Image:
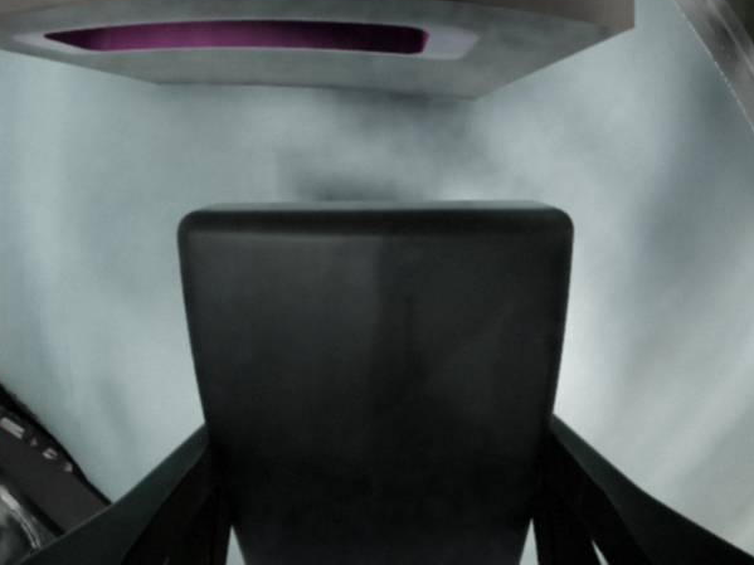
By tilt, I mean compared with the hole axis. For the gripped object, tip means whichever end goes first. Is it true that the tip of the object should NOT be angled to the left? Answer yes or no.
yes

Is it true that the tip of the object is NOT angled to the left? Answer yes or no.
no

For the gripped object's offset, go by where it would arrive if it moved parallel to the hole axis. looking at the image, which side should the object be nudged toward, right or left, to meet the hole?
left

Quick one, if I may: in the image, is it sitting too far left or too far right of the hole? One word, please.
right

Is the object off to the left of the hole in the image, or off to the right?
It's off to the right.
